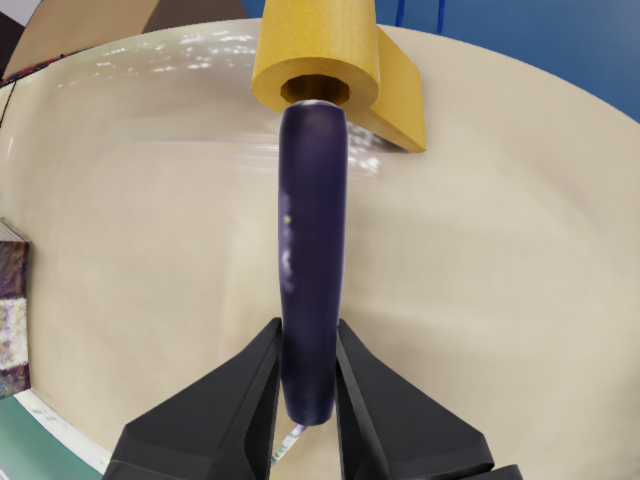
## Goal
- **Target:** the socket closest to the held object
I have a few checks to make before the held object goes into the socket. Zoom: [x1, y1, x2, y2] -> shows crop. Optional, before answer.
[90, 0, 460, 370]
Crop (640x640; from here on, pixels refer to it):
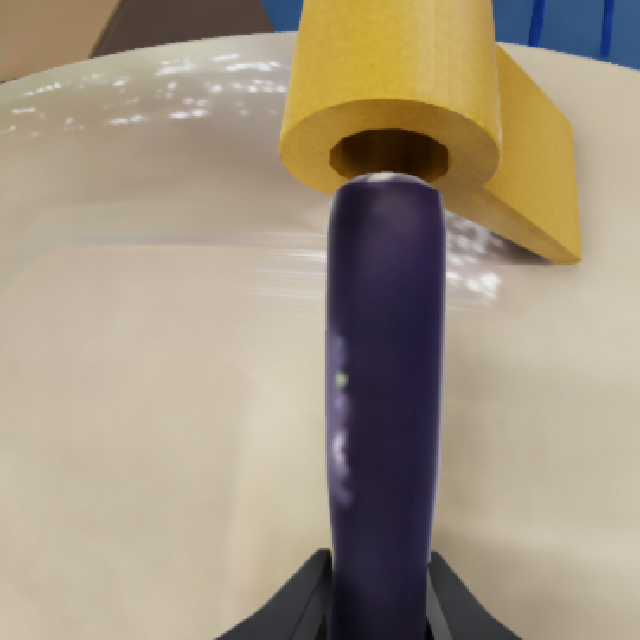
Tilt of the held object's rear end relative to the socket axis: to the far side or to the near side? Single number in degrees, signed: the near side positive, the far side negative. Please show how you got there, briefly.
If it were straight, the held object would be seen about 62° from end-on
It's seen about 76° from end-on
Its rear end leans 76 - 62 = 14° to the far side, so its leading end points to the near side
Final answer: -14
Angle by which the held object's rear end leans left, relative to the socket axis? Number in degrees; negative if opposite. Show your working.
Leading end at [388, 181]
50 mm back along its center line: [380, 443]
If it were straight, that would be at [377, 453]
The difference has a component of 2.7 px right
At about 5.5 px/mm, that's 2.7 / 5.5 = 0.5 mm
Its rear end leans asin(0.5 / 50) = 1° that way, so its leading end points left
Final answer: -1
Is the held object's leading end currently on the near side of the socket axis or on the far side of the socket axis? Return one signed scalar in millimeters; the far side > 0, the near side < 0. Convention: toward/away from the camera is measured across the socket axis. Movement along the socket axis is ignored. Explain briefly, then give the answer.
Leading end at [388, 181], socket at [390, 161]
Gap along the axis ≈ 6.6 mm
Pushed straight in, it lands at [390, 151]
Its miss has a component of 9.7 px to the near side
Scale that way ≈ 2.5 px/mm
Offset = 9.7 / 2.5 = 3.9 mm
Final answer: -3.9
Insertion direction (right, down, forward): [0.03, -1.00, 0.02]
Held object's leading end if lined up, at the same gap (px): [388, 190]
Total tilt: 13°
